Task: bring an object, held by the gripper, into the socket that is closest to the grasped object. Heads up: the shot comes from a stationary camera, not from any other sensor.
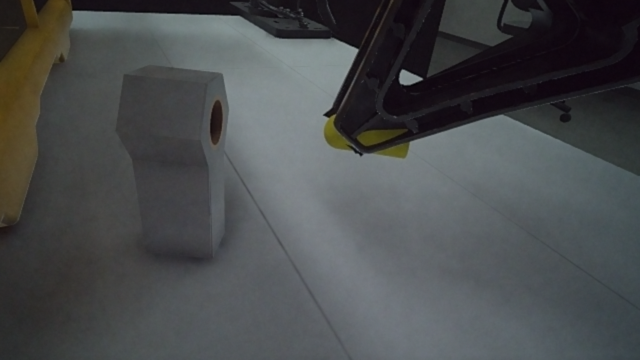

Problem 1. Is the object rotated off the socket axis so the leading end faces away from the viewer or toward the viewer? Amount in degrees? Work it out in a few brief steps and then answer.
Leading end at (323, 130)
20 mm back along its center line: (391, 135)
If it were straight, that would be at (390, 137)
The difference has a component of 1.3 px toward the viewer
At about 0.66 px/mm, that's 1.3 / 0.66 = 2.0 mm
Its rear end leans asin(2.0 / 20) = 6° that way, so its leading end points away from the viewer
=> 6° away
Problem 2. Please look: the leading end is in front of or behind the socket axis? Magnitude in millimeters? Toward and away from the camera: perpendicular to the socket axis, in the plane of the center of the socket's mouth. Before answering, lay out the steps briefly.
Leading end at (323, 130), socket at (216, 122)
Gap along the axis ≈ 29.2 mm
Pushed straight in, it lands at (225, 119)
Its miss has a component of 8.8 px away from the viewer
Scale that way ≈ 0.92 px/mm
Offset = 8.8 / 0.92 = 9.6 mm
=> 9.6 mm behind
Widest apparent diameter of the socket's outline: 46 px
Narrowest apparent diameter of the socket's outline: 12 px
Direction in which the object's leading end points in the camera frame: [-0.99, -0.09, 0.08]
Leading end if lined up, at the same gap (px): (323, 134)
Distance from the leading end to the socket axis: 9.7 mm
